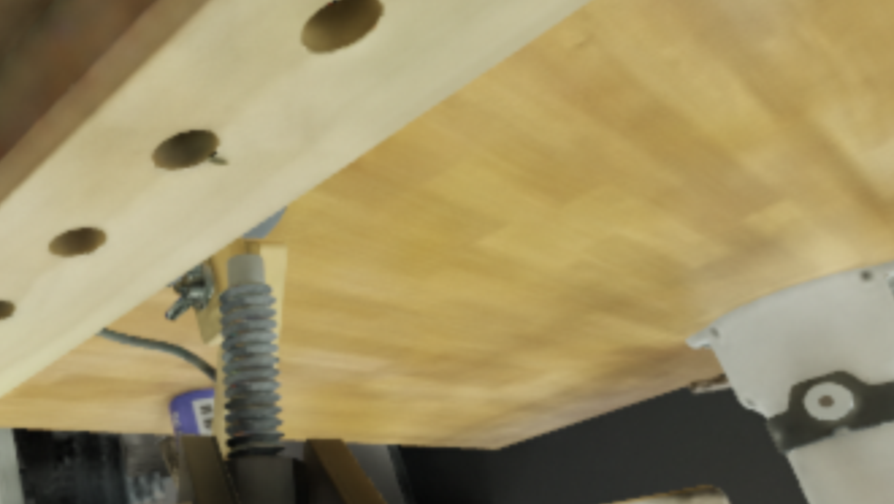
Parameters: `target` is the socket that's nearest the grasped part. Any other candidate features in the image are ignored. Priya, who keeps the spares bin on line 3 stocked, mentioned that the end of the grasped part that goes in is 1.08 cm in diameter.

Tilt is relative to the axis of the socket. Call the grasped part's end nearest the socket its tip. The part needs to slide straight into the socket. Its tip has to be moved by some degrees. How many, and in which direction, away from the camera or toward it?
2.4 degrees, away from the camera.
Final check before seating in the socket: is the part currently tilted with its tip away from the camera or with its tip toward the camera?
It is tilted with its tip 2.4° toward the camera.
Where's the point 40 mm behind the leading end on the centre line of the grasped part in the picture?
[255, 458]
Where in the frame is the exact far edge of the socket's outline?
[191, 168]
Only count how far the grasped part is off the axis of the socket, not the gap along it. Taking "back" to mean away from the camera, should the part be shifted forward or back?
back
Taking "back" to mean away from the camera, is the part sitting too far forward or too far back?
too far forward
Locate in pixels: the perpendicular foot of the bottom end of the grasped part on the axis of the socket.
[218, 270]
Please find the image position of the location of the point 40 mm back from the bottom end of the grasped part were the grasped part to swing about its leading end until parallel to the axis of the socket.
[299, 450]
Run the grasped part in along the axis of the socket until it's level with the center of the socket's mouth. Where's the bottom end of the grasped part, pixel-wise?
[210, 138]
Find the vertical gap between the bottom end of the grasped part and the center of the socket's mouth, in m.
0.0285 m
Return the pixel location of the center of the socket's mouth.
[185, 151]
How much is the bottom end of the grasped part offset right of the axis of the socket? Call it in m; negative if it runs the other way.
0.0057
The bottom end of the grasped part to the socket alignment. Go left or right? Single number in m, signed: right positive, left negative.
-0.0057
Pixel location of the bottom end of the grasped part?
[245, 259]
